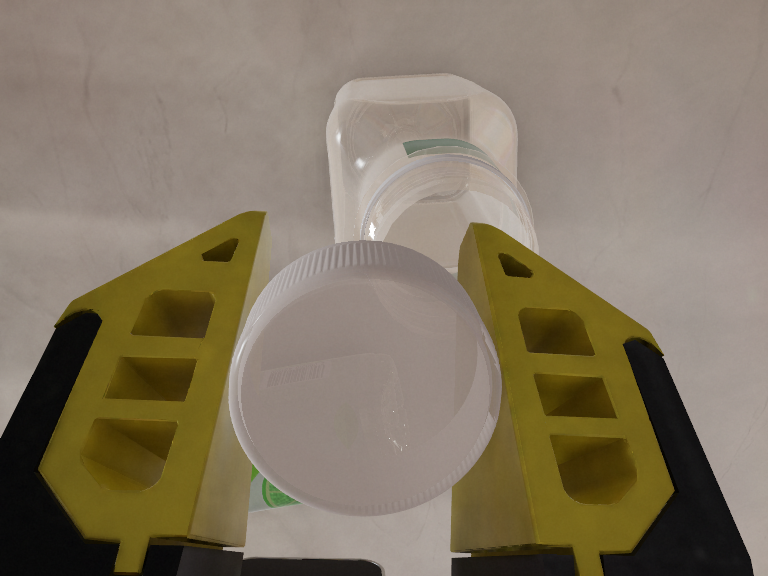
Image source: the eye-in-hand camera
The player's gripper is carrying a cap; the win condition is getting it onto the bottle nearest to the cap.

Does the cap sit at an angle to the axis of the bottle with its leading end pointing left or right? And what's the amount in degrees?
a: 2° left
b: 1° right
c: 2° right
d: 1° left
a
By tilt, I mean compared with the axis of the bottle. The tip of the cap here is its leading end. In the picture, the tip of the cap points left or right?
left
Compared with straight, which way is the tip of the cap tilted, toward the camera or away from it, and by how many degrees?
Away from the camera, 5°
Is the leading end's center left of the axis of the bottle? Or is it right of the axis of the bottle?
Left
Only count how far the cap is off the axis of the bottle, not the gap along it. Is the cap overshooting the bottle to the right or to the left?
left
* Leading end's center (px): (364, 359)
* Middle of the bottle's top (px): (455, 265)
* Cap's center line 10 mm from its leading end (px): (365, 384)
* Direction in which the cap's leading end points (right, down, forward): [-0.05, -0.28, 0.96]
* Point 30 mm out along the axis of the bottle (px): (480, 326)
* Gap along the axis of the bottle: 33 mm
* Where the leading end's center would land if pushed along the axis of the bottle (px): (362, 285)
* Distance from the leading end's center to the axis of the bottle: 20 mm
